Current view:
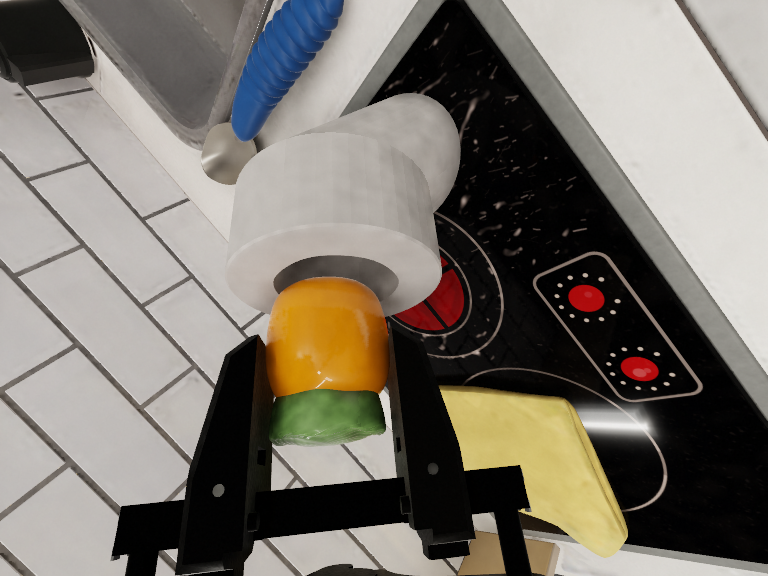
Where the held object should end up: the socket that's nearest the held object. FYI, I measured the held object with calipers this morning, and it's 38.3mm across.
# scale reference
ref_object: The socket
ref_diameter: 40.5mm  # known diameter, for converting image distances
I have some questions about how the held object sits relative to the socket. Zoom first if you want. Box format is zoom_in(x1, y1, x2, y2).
zoom_in(140, 150, 430, 440)
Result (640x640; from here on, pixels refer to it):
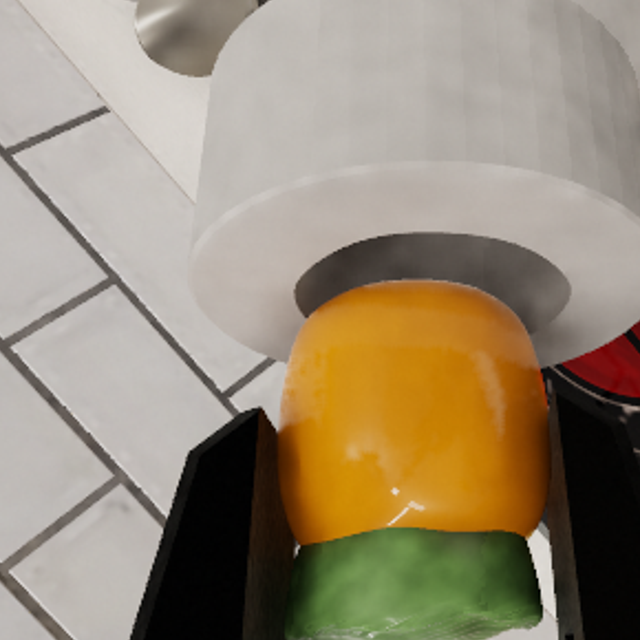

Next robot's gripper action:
Shift the held object 2.9 mm right and 4.1 mm to the near side. Then slide it straight in.
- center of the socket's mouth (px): (435, 301)
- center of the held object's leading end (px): (416, 315)
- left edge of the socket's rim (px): (295, 303)
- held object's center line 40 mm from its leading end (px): (417, 588)
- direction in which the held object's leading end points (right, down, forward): [-0.06, -0.91, 0.41]
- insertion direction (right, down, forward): [-0.07, -0.90, 0.44]
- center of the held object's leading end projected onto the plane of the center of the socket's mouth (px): (416, 313)
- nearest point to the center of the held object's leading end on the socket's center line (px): (435, 303)
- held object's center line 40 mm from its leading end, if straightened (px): (418, 587)
